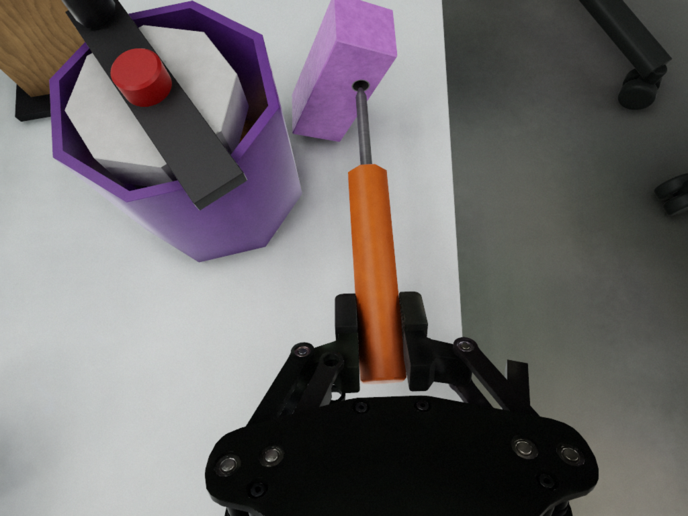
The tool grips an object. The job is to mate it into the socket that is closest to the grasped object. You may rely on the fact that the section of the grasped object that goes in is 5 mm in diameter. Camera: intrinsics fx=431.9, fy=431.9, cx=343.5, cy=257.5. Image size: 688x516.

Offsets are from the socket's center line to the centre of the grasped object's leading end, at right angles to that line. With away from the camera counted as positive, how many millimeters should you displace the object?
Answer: 3.0 mm

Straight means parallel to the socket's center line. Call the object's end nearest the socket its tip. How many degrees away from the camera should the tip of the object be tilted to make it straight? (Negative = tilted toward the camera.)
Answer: -3.3°

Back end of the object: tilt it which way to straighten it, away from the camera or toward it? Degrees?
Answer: Away from the camera, 3.3°
